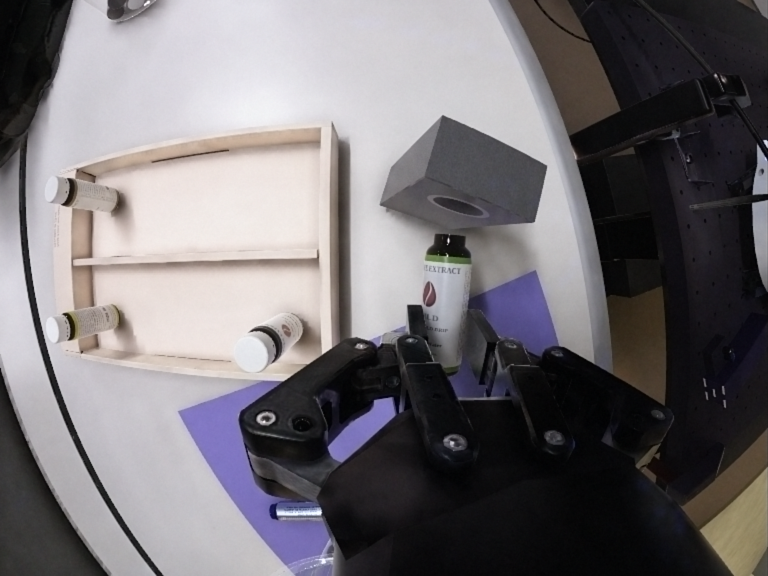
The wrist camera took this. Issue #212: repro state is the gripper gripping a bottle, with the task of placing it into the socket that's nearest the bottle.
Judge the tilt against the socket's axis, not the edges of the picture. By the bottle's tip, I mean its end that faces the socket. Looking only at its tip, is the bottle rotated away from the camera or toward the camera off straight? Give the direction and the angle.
Toward the camera, 5°
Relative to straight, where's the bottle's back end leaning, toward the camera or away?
It's leaning away from the camera.
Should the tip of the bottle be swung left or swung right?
It should be swung right.
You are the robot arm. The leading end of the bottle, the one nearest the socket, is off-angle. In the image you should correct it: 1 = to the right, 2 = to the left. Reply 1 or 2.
1
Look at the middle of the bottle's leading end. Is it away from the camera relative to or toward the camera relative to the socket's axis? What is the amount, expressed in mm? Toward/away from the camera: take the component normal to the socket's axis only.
Can't tell exactly from this view: probably between 8 mm toward and 3 mm away. I'd look again from closer, or from another side.
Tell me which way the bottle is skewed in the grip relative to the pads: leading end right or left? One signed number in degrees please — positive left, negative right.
-1
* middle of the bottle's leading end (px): [450, 235]
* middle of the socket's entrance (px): [458, 206]
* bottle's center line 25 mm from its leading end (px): [446, 285]
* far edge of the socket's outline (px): [456, 211]
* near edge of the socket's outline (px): [459, 200]
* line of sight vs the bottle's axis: 87°
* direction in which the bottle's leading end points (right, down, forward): [0.07, -0.99, -0.12]
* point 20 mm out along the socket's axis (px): [447, 244]
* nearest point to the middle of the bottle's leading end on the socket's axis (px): [449, 235]
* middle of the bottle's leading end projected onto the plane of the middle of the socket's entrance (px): [458, 206]
